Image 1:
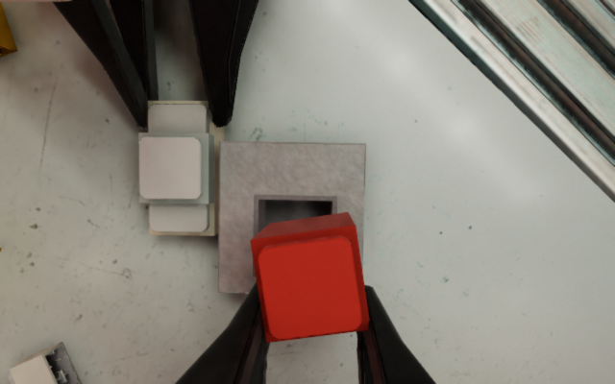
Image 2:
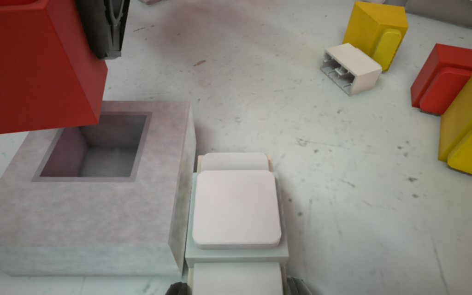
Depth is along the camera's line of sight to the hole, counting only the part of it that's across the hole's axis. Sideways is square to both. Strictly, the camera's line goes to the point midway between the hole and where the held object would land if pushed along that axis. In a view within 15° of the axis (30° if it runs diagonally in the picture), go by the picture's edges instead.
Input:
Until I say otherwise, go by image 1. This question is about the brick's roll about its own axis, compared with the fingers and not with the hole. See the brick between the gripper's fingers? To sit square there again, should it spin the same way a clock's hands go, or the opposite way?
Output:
It should spin the same way as a clock's hands, by 10°.

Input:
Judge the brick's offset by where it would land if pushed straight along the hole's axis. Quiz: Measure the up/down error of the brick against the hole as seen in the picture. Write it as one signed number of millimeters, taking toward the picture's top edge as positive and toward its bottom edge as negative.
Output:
-5 mm

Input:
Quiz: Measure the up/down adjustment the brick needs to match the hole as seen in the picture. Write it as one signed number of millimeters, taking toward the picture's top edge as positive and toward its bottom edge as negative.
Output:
+5 mm

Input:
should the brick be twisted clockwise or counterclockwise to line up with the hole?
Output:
clockwise

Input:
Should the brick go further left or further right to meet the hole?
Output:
left
